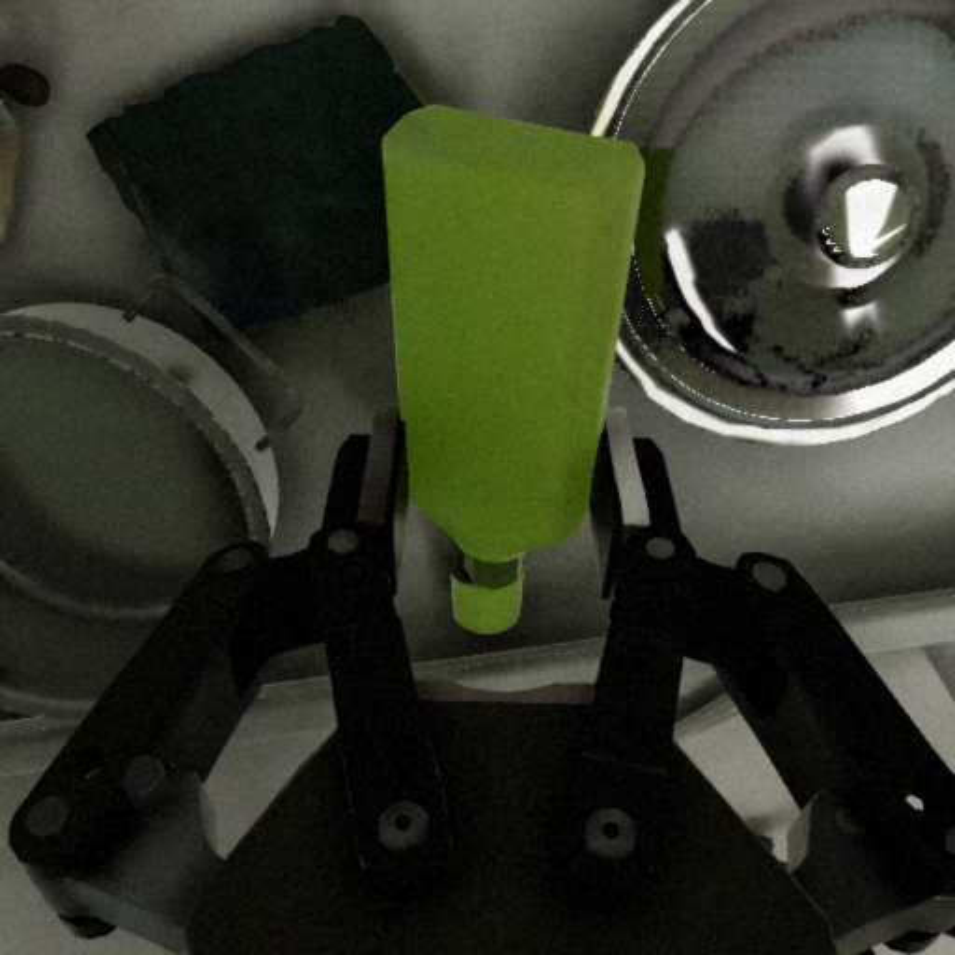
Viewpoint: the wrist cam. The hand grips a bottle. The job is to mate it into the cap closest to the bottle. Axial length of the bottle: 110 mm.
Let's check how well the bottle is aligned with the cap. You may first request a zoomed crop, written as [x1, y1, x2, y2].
[360, 370, 670, 680]
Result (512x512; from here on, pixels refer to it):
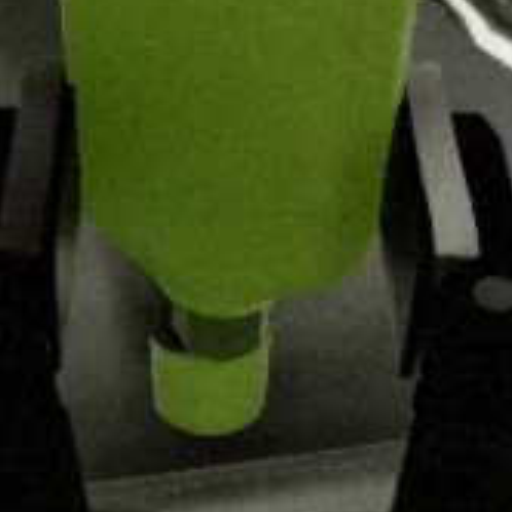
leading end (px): (220, 323)
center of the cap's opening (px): (210, 320)
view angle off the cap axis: 48°
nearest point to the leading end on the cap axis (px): (210, 299)
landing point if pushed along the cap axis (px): (220, 344)
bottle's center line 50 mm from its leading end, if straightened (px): (225, 38)
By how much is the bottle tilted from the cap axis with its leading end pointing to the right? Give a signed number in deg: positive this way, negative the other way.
-1
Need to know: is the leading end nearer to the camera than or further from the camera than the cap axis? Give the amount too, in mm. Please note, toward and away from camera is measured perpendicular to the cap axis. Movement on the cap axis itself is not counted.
nearer, 5.5 mm
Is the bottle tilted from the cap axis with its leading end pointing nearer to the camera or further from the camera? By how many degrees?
further, 11°
